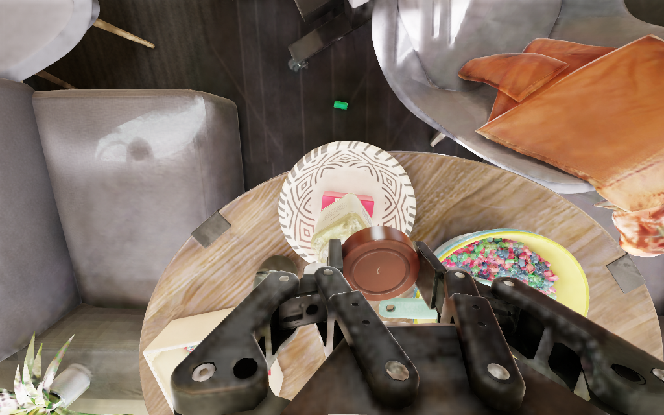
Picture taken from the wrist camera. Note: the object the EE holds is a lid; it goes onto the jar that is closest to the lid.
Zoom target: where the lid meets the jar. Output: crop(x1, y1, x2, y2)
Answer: crop(280, 140, 460, 320)
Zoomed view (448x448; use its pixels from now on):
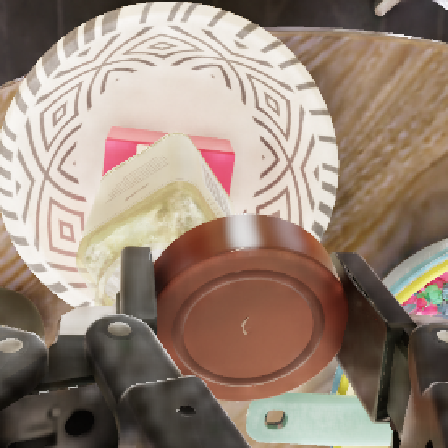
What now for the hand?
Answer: Tilt the lid's rear end 15° to the near side, pivoting on its leading end. Shift the lid 18.7 mm left and 12.0 mm to the far side. Then slide it straight on.
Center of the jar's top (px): (165, 309)
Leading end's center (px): (239, 293)
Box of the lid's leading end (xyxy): [144, 213, 334, 363]
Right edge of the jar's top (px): (237, 303)
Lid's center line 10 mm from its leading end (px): (246, 323)
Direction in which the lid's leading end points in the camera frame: [-0.01, -0.50, 0.87]
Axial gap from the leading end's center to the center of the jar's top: 19.5 mm
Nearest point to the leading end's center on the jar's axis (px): (165, 346)
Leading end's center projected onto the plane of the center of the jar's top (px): (232, 261)
